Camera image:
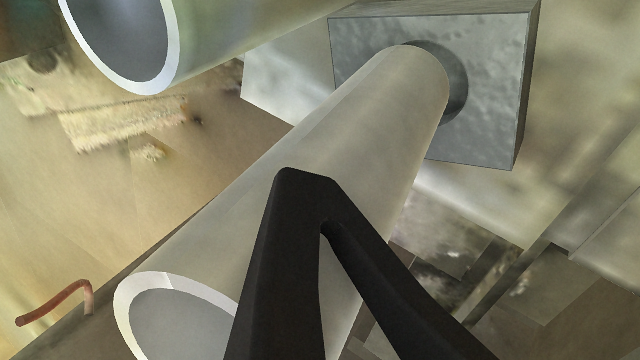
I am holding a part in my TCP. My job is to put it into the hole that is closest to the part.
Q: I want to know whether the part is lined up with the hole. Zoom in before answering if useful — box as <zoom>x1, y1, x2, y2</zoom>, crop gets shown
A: <zoom>240, 0, 570, 330</zoom>
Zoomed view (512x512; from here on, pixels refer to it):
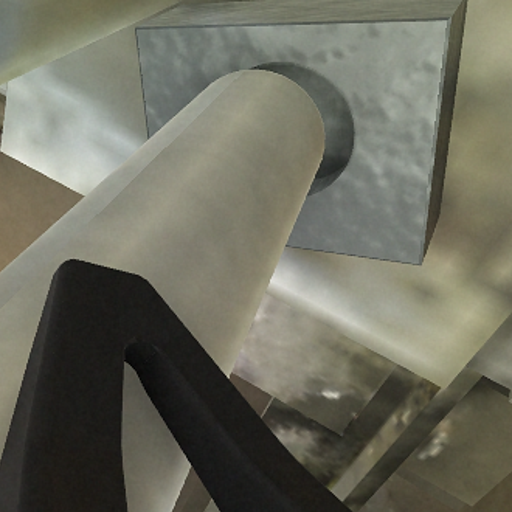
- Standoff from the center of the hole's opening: 0.7 cm
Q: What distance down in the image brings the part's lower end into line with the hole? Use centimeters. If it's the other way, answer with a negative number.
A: -0.2
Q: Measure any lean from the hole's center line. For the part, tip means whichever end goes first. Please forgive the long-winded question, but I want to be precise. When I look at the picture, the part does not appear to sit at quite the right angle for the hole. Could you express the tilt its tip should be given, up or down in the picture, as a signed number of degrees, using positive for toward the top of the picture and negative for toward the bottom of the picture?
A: +4°
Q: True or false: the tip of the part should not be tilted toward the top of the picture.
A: False
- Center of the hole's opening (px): (281, 133)
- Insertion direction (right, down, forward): [0.50, -0.50, 0.70]
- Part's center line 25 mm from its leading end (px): (233, 167)
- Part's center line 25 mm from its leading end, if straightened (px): (222, 170)
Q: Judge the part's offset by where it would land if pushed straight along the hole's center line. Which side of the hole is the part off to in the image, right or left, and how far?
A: Left, 7 mm
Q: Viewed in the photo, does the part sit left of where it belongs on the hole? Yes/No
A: Yes
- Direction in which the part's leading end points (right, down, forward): [0.39, -0.49, 0.78]
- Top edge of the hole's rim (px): (292, 62)
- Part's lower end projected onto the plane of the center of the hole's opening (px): (259, 133)
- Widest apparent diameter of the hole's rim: 142 px
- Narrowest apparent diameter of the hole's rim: 133 px
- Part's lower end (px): (252, 140)
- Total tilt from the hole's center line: 8°
